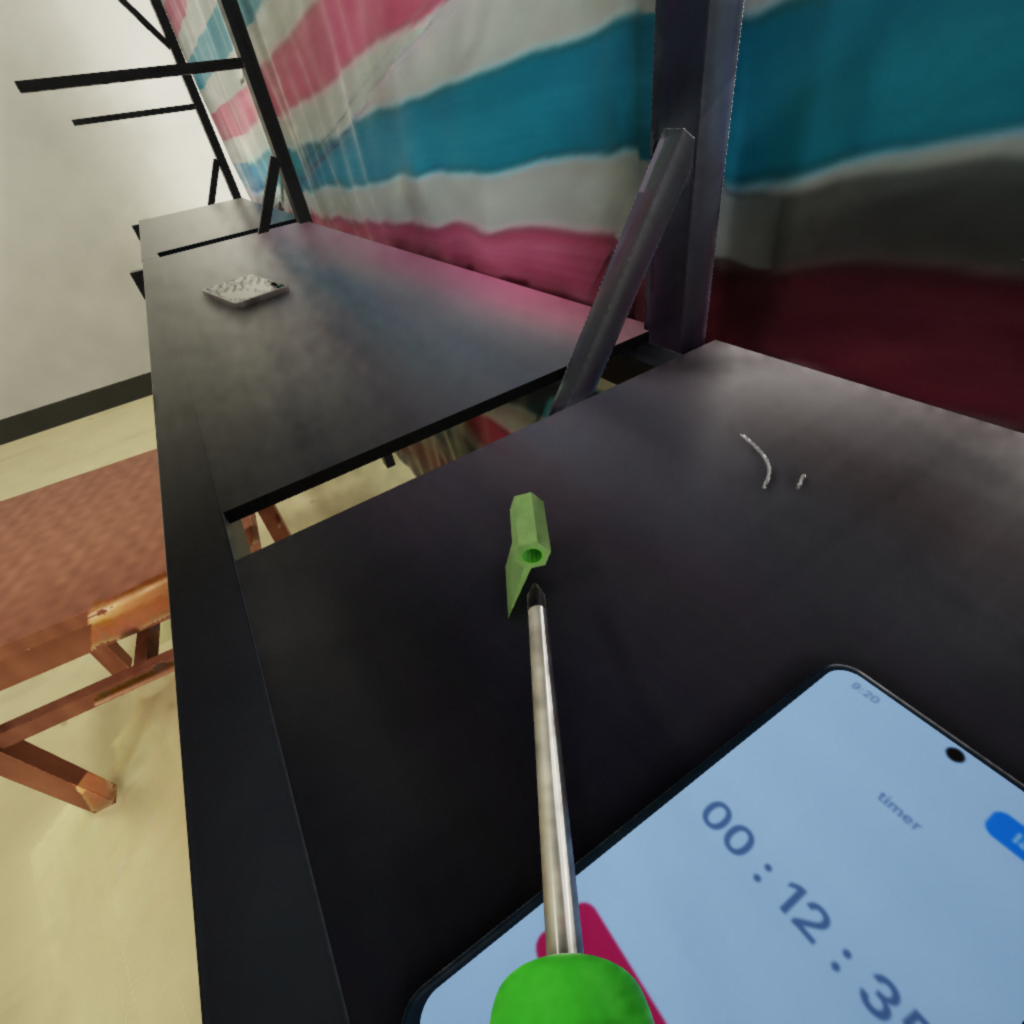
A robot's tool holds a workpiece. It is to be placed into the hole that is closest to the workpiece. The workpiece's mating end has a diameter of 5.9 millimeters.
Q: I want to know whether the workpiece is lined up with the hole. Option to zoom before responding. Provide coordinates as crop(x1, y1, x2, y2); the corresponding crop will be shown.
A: crop(470, 500, 620, 650)
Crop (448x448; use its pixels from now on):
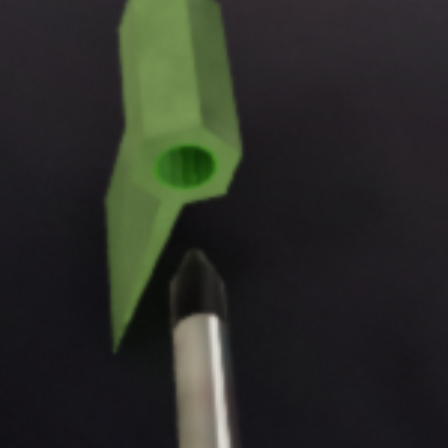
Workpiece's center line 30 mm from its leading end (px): [207, 423]

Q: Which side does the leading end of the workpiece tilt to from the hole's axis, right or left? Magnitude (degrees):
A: Right, 1 degree

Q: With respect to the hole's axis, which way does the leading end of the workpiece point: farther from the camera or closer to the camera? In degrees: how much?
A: Farther, 15 degrees
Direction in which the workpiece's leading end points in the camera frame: [0.00, -0.41, 0.91]
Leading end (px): [194, 254]
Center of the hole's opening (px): [185, 167]
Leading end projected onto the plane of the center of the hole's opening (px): [180, 134]
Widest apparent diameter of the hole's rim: 58 px
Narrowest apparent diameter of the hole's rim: 41 px
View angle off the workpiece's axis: 32 degrees
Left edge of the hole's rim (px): [156, 170]

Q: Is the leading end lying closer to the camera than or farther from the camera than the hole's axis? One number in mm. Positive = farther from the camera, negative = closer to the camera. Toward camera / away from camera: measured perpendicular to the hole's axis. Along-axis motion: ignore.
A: -5.6

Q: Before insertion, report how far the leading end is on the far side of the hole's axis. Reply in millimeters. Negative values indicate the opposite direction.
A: -5.6
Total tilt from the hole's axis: 15 degrees
